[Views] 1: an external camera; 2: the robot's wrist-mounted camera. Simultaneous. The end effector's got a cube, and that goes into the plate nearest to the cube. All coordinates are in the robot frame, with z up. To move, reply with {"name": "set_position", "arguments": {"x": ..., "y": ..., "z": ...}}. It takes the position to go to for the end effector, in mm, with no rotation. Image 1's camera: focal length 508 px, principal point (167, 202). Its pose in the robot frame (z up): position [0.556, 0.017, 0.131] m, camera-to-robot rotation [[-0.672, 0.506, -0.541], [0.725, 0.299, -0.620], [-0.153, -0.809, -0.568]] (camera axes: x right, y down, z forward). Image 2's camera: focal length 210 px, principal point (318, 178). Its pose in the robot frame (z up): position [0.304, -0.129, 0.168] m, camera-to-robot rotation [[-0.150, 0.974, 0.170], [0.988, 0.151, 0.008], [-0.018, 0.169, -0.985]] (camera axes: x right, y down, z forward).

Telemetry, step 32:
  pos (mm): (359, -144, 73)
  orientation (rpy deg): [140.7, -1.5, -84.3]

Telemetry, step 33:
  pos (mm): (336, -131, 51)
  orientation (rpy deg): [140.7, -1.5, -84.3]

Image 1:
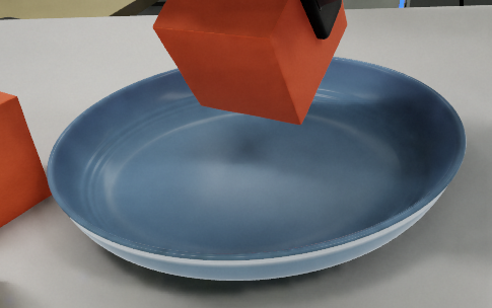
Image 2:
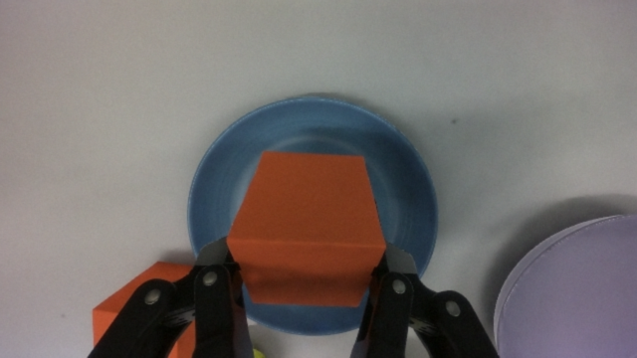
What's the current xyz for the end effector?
(336, -131, 51)
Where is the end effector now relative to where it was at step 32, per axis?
(-23, 13, -22)
